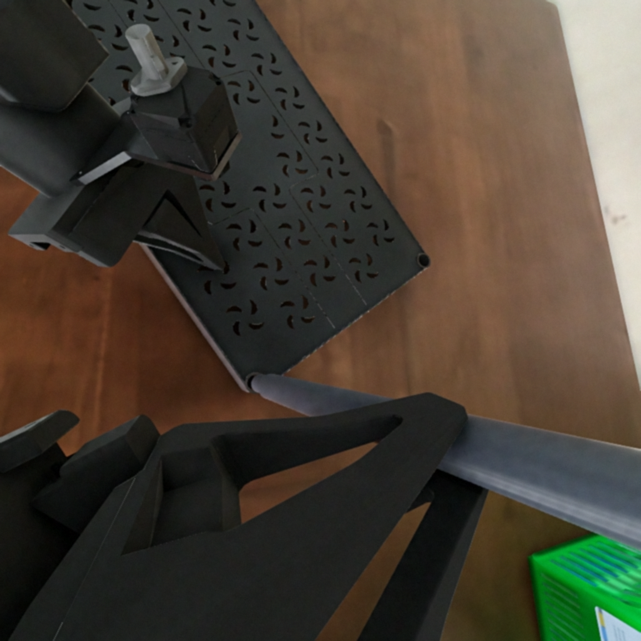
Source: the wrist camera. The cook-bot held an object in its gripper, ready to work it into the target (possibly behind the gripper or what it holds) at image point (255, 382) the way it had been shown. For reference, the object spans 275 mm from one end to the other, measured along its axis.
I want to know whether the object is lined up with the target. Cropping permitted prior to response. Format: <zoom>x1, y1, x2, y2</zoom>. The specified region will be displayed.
<zoom>220, 350, 320, 450</zoom>
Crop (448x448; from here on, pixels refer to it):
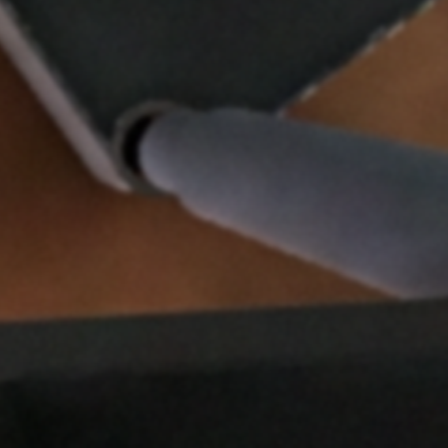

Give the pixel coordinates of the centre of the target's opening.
(160, 148)

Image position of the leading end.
(179, 150)

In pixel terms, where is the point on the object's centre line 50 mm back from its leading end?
(325, 193)

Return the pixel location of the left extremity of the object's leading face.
(139, 151)

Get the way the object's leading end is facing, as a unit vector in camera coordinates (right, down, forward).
[-0.53, 0.07, 0.85]

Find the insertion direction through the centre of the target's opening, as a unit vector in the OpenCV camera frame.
[-0.30, 0.18, 0.94]

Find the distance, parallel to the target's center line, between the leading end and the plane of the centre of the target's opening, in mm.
Can't tell exactly from nearly end-on: probably 12 to 37 mm. A look from the side would help.

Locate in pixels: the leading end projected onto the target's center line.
(179, 151)

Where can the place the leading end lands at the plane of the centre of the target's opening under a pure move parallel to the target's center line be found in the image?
(160, 146)

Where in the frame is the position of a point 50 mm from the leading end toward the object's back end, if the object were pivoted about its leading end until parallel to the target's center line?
(226, 158)

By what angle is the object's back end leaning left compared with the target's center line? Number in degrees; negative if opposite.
-14

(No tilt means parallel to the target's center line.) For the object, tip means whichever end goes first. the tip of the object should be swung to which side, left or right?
right

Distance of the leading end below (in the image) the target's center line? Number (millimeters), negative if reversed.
-0.2

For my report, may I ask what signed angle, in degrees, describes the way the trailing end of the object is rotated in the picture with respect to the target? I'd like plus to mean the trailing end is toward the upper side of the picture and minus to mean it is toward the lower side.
-5°

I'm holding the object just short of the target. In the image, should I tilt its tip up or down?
Down
